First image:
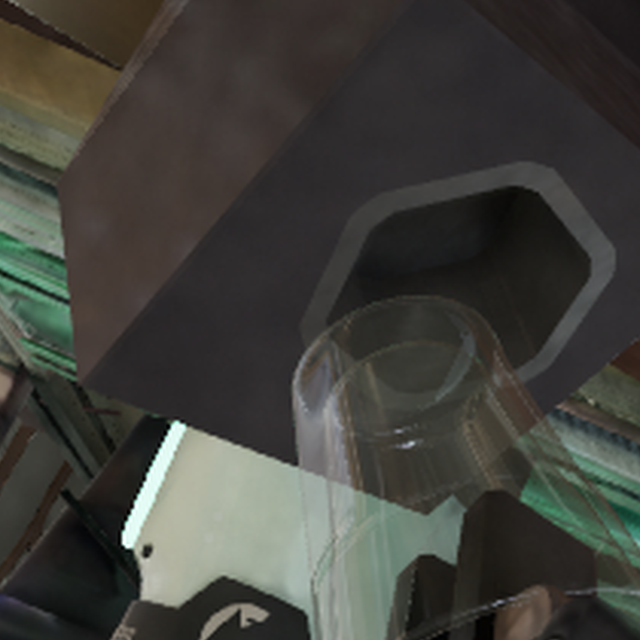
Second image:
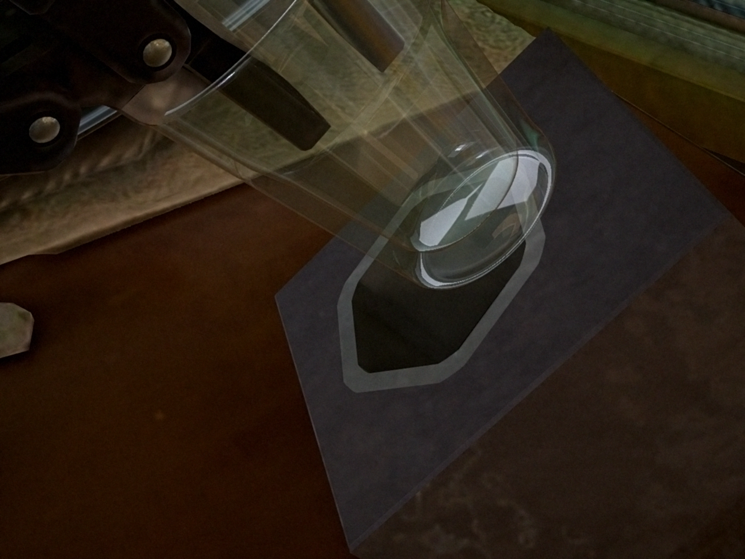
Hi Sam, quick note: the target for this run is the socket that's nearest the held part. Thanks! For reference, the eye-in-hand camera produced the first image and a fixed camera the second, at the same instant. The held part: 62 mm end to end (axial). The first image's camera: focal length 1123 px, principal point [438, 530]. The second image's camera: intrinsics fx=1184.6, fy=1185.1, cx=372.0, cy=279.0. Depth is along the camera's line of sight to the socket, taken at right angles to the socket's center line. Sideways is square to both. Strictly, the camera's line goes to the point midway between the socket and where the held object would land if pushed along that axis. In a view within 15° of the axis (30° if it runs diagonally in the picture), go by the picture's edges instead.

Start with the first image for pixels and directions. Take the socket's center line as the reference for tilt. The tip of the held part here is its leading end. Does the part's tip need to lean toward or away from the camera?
It needs to lean away from the camera.
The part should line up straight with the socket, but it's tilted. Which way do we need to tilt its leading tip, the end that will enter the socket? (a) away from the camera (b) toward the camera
a
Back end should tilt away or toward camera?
toward
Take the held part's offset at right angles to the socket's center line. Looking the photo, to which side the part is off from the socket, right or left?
Left
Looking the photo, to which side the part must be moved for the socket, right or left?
Right
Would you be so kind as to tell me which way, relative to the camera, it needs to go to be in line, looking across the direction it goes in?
Toward the camera
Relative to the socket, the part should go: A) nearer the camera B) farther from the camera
A
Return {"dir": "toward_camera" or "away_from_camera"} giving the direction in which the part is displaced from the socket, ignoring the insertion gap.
{"dir": "away_from_camera"}
